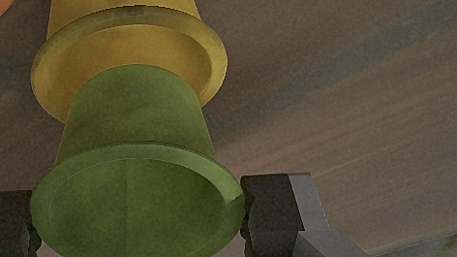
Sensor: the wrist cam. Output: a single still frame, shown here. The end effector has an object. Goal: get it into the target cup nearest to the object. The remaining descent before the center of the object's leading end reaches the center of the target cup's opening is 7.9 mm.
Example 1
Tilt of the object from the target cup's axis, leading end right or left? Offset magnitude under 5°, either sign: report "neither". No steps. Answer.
neither

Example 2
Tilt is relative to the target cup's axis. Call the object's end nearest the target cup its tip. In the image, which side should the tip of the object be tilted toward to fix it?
Left

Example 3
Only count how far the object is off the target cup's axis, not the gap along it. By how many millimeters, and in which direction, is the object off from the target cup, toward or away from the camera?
4 mm away from the camera

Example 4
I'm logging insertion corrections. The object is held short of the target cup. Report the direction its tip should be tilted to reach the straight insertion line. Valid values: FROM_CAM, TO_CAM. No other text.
TO_CAM

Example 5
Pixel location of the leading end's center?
[134, 113]

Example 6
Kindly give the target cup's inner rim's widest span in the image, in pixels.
165

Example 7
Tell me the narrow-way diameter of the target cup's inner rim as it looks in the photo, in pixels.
101

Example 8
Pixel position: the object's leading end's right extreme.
[199, 108]

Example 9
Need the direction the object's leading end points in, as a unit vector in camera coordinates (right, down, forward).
[0.04, -0.71, 0.70]

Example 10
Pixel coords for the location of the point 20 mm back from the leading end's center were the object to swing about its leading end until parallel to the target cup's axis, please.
[141, 176]

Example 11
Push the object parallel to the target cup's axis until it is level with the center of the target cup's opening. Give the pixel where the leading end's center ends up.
[131, 91]

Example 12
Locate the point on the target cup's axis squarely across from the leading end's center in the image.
[131, 106]
